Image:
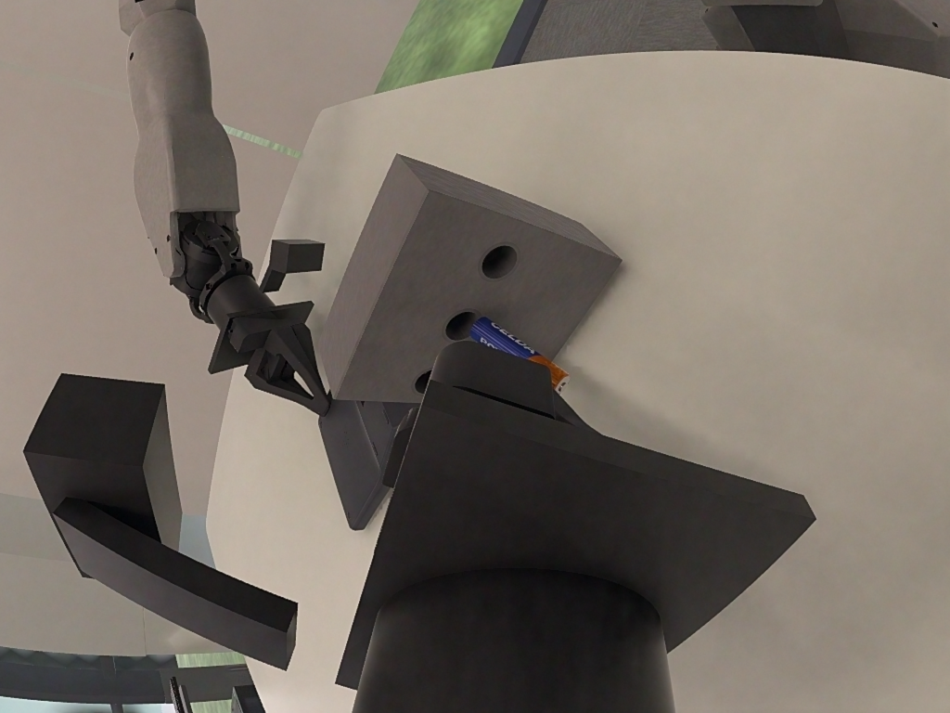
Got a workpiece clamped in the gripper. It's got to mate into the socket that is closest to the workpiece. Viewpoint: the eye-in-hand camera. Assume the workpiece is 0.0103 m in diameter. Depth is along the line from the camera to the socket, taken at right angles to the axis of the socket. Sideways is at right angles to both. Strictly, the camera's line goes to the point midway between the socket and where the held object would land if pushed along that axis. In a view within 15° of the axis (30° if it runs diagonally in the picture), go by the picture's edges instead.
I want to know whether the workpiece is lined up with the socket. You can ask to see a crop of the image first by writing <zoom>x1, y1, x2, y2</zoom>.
<zoom>440, 250, 570, 380</zoom>
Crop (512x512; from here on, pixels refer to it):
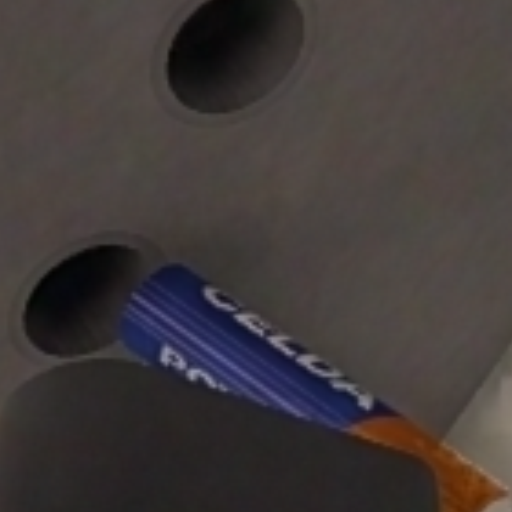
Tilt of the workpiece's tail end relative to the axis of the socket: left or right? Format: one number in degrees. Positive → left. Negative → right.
-18
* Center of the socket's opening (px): [90, 302]
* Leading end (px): [151, 304]
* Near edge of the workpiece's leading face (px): [137, 278]
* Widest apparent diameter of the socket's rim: 144 px
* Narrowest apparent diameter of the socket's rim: 97 px
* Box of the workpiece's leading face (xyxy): [115, 260, 187, 347]
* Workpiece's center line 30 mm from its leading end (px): [371, 460]
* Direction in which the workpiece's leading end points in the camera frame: [-0.69, -0.52, 0.51]
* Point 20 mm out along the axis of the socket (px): [172, 432]
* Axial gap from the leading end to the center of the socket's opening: 3.1 mm
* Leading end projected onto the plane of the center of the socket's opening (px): [139, 285]
